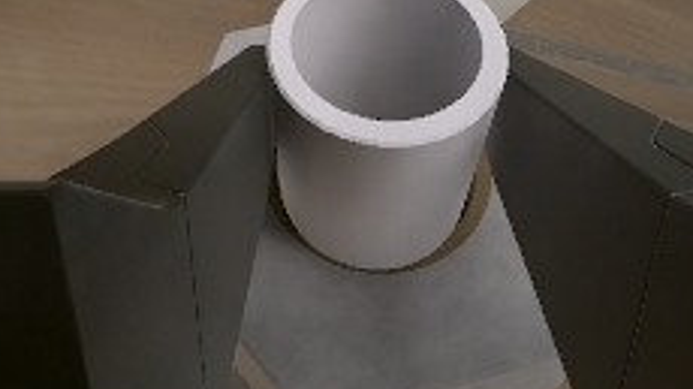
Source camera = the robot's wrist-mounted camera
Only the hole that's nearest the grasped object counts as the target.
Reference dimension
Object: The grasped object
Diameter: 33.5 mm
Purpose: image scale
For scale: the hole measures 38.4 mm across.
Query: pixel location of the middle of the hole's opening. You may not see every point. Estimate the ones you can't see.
[375, 159]
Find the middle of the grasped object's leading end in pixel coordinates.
[370, 179]
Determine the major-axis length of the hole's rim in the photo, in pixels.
201 px
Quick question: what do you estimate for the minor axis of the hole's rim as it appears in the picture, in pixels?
177 px
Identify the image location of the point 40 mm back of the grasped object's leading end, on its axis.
[385, 42]
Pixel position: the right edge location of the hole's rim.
[477, 169]
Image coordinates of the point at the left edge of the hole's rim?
[277, 150]
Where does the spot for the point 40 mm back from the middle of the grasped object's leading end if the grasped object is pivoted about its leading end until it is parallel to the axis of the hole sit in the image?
[379, 43]
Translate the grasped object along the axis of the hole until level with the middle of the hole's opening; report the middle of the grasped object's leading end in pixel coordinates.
[370, 186]
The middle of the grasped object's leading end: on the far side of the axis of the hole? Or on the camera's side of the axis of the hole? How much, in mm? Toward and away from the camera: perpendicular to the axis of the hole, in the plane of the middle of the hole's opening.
Camera's side, 5.7 mm
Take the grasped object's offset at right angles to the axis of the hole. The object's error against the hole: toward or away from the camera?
Toward
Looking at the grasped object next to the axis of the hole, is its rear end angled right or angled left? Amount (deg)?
Right, 1 deg
